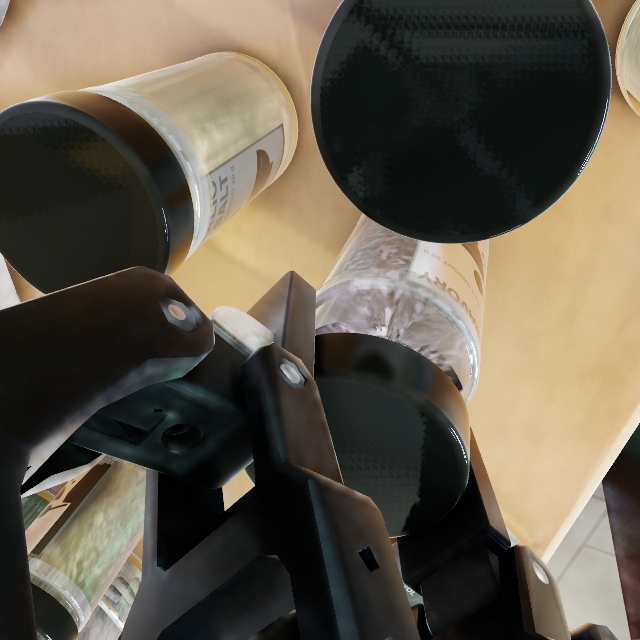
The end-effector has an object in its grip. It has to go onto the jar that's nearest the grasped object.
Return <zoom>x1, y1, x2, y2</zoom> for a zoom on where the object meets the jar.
<zoom>170, 220, 550, 600</zoom>
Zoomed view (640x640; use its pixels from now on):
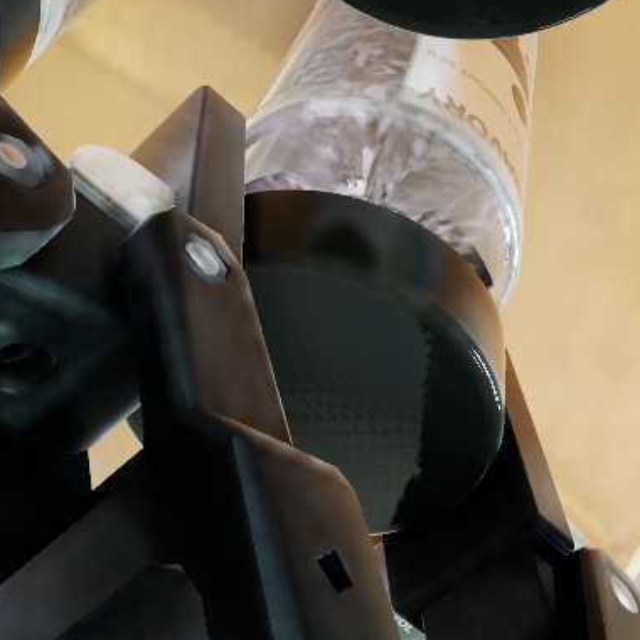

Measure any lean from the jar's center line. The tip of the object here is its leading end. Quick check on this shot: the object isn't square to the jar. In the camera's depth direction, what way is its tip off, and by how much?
Toward the camera, 3°

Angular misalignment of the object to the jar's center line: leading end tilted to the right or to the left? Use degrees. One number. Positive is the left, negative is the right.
4

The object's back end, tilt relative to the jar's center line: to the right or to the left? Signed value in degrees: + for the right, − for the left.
4

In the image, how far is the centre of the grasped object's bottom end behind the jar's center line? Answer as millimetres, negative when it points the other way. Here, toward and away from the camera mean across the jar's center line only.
2.1

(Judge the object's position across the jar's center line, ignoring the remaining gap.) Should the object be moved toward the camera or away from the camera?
toward the camera

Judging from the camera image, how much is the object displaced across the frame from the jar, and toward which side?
1.0 mm toward the left

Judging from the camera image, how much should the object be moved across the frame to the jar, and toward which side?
1.0 mm toward the right

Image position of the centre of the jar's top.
(355, 246)

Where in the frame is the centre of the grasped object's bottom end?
(315, 339)

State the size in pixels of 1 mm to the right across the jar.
7.4

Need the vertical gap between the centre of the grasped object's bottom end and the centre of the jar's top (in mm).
18.0 mm

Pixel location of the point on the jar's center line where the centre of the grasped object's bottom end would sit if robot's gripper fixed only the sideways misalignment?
(327, 329)

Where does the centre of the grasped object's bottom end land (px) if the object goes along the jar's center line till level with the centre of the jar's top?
(343, 256)

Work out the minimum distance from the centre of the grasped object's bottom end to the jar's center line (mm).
2.4 mm

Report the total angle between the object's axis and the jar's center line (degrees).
5 degrees
